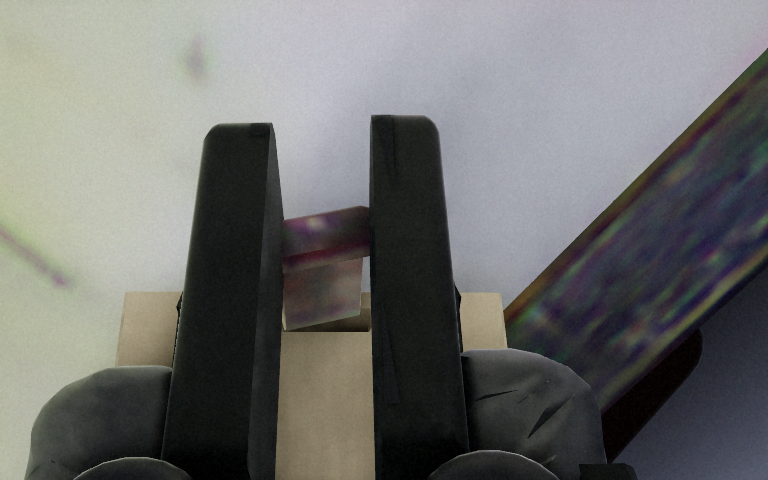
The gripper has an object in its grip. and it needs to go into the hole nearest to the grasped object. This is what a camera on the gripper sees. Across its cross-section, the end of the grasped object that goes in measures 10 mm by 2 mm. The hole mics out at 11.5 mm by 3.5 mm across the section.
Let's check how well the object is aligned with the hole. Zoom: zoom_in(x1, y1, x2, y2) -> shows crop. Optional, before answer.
zoom_in(240, 210, 430, 400)
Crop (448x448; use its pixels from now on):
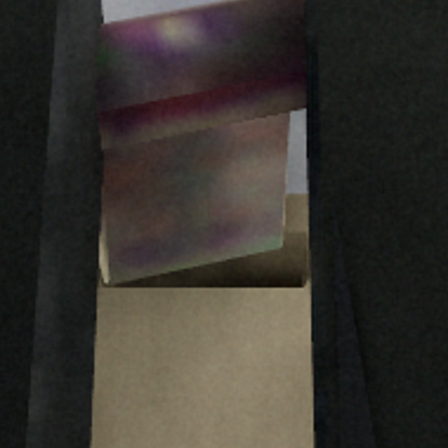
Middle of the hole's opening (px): [204, 259]
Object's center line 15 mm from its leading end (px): [190, 97]
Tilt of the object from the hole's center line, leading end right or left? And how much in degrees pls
1° right
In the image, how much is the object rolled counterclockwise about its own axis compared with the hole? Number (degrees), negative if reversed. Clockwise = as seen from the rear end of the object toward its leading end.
14
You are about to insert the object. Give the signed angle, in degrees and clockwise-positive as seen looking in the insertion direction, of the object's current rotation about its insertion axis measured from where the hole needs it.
-14°
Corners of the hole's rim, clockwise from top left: [100, 231], [307, 232], [309, 287], [98, 287]
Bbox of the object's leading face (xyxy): [98, 220, 284, 288]
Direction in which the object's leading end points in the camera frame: [-0.05, 0.58, 0.81]
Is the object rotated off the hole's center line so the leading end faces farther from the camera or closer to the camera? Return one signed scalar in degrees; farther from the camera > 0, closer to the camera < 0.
-2
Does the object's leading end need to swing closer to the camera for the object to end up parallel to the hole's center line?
No
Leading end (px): [191, 254]
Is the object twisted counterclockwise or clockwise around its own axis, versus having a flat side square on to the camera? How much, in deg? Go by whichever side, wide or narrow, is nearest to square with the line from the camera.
13° counterclockwise
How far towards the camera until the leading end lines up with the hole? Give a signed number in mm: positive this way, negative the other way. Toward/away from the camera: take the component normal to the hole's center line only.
-0.2
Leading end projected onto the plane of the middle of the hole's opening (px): [191, 262]
